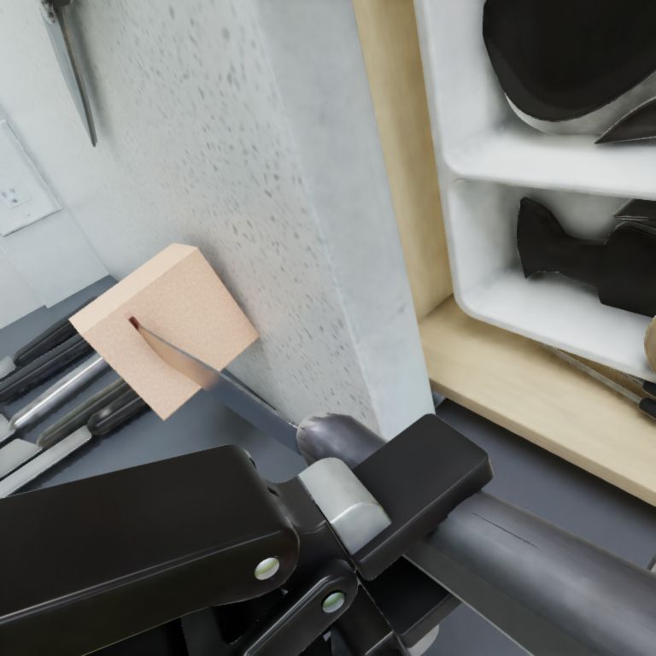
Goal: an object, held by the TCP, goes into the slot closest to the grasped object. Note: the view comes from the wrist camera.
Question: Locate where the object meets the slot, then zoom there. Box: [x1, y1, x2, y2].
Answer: [80, 270, 240, 430]
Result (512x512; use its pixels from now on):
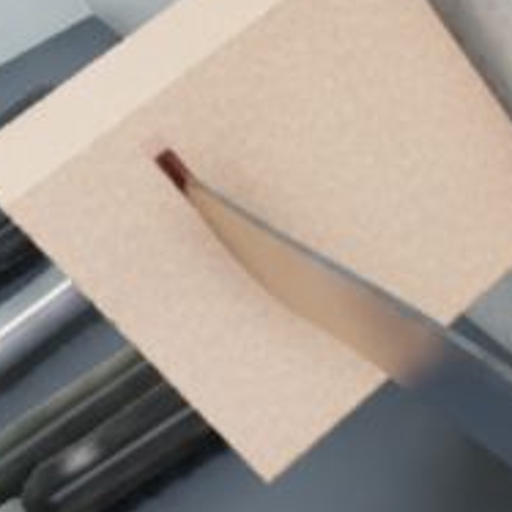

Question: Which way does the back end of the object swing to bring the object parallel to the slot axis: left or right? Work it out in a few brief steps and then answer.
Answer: Leading end at (211, 224)
50 mm back along its center line: (321, 295)
If it were straight, that would be at (301, 296)
The difference has a component of 20.8 px right
At about 6.63 px/mm, that's 20.8 / 6.63 = 3.1 mm
Its back end leans asin(3.1 / 50) = 4° that way, so its leading end points left
Answer: left

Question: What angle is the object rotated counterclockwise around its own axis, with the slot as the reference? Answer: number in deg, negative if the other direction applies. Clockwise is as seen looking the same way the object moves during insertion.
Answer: -3

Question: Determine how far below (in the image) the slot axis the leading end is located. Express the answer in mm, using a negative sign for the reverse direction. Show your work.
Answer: Leading end at (211, 224), slot at (216, 217)
Gap along the axis ≈ 0.3 mm
Pushed straight in, it lands at (210, 224)
Its miss has a component of 6.3 px down in the image
Scale that way ≈ 5.42 px/mm
Offset = 6.3 / 5.42 = 1.2 mm
Answer: 1.2
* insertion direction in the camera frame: [-0.58, -0.20, 0.79]
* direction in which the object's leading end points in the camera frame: [-0.63, -0.20, 0.75]
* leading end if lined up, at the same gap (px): (216, 217)
